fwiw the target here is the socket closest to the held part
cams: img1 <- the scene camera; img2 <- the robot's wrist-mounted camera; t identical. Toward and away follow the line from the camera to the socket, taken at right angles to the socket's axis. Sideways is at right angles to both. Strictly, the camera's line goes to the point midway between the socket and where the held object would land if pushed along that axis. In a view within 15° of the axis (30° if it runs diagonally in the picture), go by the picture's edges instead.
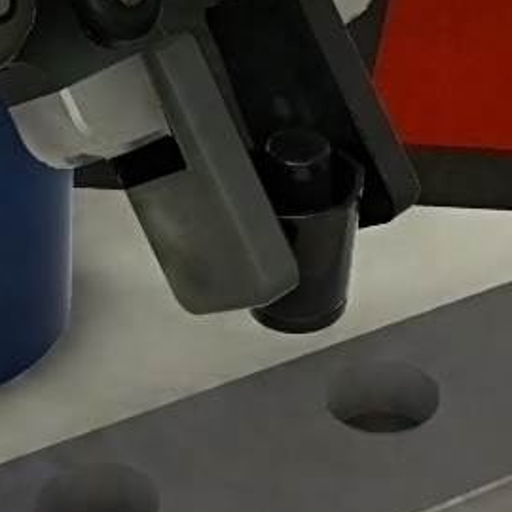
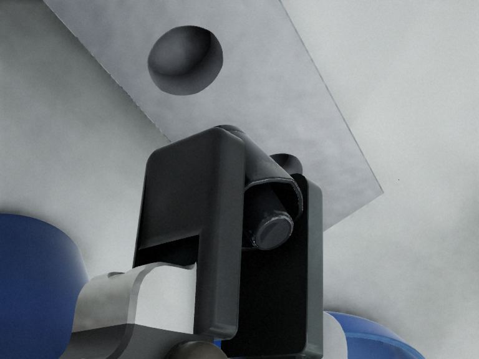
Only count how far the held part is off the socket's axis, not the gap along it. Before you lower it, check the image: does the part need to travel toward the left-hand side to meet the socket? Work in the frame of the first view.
No

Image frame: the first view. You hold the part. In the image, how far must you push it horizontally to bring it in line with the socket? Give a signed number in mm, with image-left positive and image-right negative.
-12.8 mm

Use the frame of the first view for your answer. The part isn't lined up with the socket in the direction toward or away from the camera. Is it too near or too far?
Too near

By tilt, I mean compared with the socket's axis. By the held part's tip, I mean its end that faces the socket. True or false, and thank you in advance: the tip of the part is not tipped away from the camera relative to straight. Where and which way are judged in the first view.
False
